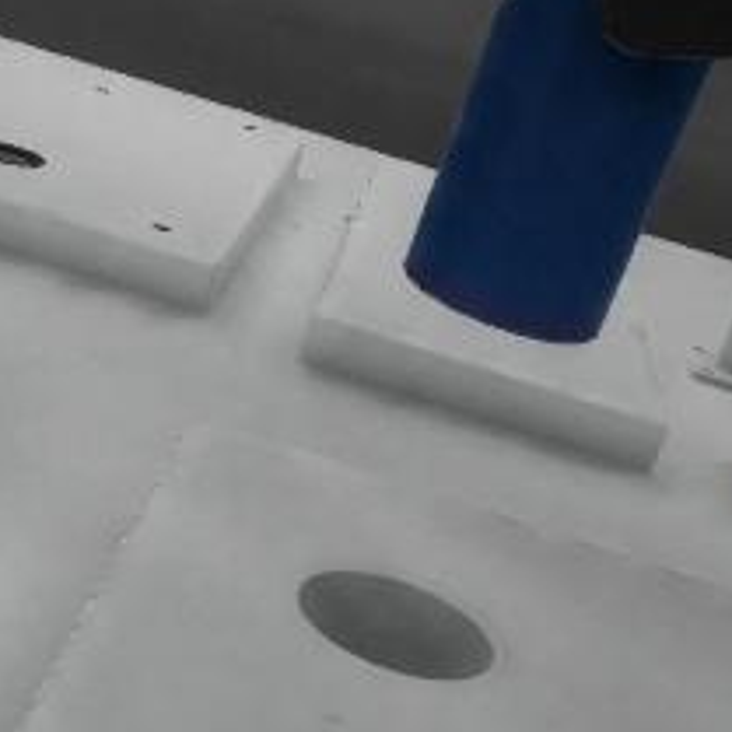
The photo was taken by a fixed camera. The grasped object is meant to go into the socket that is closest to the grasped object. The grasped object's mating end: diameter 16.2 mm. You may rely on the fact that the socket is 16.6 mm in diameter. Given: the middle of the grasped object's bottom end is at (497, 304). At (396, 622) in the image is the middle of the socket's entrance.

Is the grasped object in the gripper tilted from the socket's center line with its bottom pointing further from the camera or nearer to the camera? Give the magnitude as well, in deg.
1° nearer
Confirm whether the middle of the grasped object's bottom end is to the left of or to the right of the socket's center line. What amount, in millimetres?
0.9 mm left
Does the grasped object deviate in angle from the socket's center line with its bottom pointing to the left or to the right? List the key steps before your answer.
Bottom at (497, 304)
20 mm back along its center line: (595, 60)
If it were straight, that would be at (585, 58)
The difference has a component of 9.4 px to the right
At about 13.62 px/mm, that's 9.4 / 13.62 = 0.7 mm
Its top leans asin(0.7 / 20) = 2° that way, so its bottom points to the left
=> left
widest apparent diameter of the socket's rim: 206 px
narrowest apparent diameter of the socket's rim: 87 px
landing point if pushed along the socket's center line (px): (387, 611)
